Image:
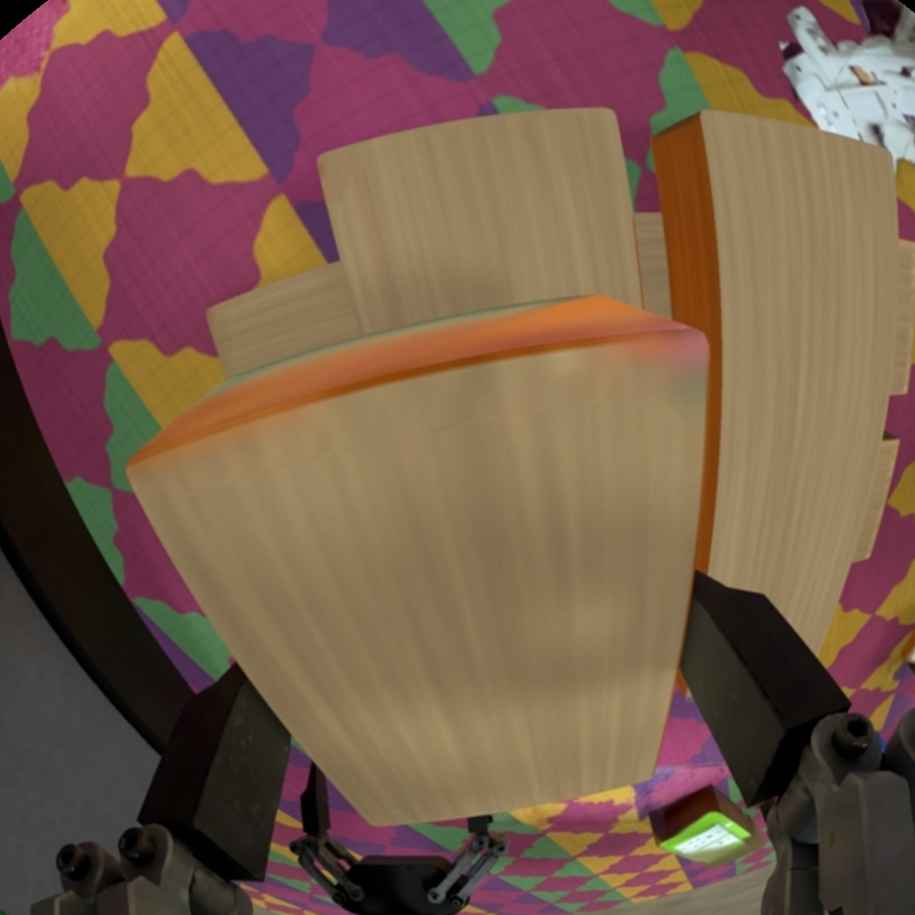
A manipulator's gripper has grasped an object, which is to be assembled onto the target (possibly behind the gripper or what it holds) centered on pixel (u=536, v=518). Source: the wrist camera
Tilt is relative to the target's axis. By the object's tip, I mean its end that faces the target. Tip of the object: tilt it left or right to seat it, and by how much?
Right by 3°
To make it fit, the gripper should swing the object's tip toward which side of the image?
Right
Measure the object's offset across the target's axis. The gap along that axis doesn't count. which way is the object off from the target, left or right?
left
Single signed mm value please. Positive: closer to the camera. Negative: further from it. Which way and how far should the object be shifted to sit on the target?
-14.6
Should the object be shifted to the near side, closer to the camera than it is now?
No
